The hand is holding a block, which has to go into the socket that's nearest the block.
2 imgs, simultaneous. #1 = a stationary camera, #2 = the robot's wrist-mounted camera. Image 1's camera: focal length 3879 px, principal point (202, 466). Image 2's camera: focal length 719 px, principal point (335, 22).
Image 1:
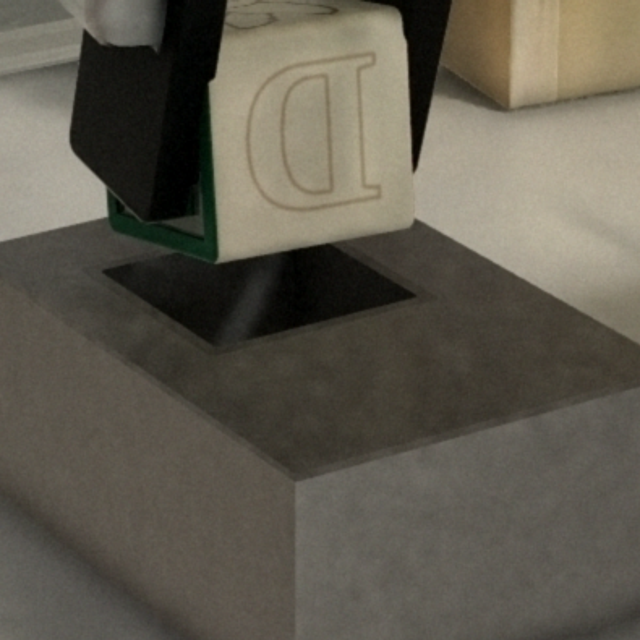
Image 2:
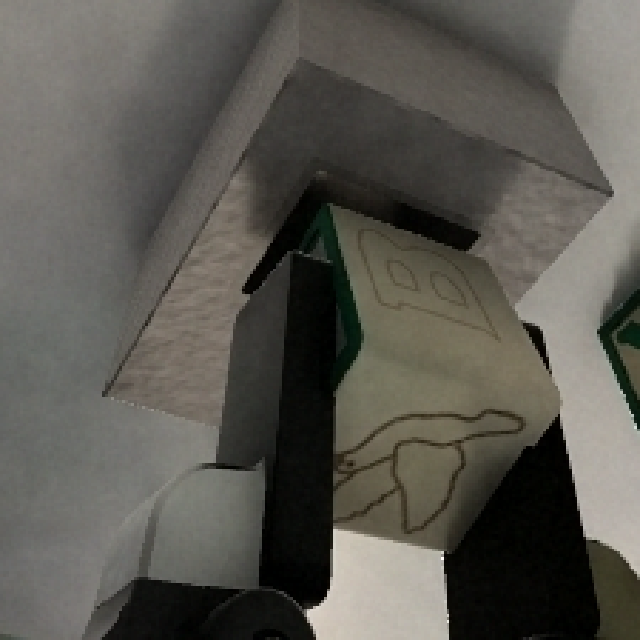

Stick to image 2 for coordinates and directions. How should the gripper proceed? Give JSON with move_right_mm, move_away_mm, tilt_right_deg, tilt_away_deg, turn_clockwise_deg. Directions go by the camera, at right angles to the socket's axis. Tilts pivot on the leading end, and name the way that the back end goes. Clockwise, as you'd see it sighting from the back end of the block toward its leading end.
{"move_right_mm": -0.7, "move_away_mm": -0.1, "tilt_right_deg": -8, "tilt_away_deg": 7, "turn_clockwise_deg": -1}
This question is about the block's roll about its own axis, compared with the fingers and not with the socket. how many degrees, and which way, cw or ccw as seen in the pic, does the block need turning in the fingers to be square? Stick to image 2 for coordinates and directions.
2° ccw
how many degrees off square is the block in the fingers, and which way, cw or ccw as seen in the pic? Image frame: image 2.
2° cw
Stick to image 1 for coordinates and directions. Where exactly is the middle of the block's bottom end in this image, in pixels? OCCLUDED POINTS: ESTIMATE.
(260, 230)
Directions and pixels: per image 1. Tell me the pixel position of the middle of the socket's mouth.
(257, 283)
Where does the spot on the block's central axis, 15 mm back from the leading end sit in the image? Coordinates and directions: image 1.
(254, 120)
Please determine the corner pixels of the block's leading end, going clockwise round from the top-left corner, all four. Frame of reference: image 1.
(106, 231), (300, 197), (417, 229), (217, 266)
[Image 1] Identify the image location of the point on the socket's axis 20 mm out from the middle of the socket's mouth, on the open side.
(257, 144)
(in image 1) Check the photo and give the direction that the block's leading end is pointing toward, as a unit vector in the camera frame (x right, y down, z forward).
[0.06, 0.96, 0.27]
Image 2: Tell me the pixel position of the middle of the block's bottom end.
(365, 298)
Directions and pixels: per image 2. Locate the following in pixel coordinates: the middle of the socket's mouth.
(358, 263)
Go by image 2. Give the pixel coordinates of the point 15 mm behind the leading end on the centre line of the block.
(386, 370)
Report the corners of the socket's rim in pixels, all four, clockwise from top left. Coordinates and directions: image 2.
(318, 169), (481, 234), (392, 343), (239, 292)
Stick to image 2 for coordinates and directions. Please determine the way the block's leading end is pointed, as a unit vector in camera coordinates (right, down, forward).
[-0.16, -0.34, 0.93]
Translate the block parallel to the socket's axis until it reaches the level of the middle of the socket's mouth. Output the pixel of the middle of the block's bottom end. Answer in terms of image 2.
(362, 263)
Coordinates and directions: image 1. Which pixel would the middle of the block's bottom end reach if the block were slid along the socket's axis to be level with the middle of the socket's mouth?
(260, 281)
